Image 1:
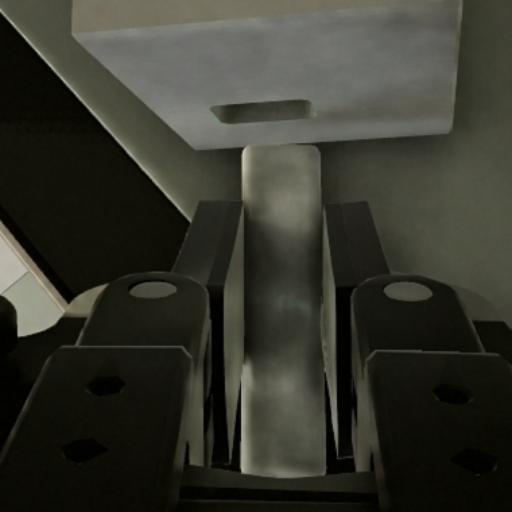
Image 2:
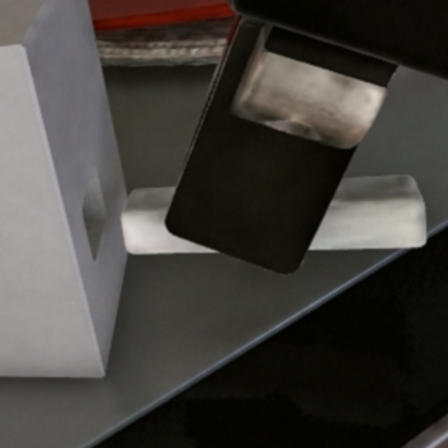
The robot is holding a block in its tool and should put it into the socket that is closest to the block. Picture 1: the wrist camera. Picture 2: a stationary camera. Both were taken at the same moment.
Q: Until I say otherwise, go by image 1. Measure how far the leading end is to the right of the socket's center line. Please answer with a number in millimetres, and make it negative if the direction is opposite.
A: 2.4
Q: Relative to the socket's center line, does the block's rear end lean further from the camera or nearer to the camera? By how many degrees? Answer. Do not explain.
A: 0°
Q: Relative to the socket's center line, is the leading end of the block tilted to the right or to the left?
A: right
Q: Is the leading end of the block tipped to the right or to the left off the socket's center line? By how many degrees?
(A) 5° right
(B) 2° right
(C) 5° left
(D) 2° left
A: B
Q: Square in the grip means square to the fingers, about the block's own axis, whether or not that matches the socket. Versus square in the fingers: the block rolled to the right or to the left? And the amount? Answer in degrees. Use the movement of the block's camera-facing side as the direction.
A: right, 2°
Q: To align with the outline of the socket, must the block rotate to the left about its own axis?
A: yes
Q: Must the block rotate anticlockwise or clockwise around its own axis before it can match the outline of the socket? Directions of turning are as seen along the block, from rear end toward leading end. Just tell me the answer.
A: anticlockwise
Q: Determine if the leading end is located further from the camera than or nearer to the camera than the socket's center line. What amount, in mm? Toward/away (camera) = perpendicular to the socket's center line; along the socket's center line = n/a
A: further, 3.2 mm
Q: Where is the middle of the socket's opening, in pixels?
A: (264, 112)
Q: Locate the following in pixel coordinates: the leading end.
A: (280, 148)
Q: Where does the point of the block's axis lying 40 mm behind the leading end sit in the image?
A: (282, 421)
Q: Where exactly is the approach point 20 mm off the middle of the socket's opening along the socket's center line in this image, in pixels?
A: (268, 242)
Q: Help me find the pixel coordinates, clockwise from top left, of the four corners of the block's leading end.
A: (242, 142), (320, 143), (317, 154), (242, 154)
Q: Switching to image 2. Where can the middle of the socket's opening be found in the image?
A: (94, 212)
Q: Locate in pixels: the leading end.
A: (127, 220)
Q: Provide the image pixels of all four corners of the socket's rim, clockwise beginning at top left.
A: (94, 161), (106, 214), (94, 266), (81, 209)
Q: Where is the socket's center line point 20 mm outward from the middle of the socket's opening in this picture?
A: (208, 205)
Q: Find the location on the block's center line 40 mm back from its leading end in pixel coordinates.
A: (369, 211)
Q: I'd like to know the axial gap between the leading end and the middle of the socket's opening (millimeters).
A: 5.1 mm
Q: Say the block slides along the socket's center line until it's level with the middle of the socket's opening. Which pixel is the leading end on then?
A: (99, 222)
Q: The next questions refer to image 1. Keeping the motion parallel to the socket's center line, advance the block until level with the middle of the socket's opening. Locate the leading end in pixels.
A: (279, 116)
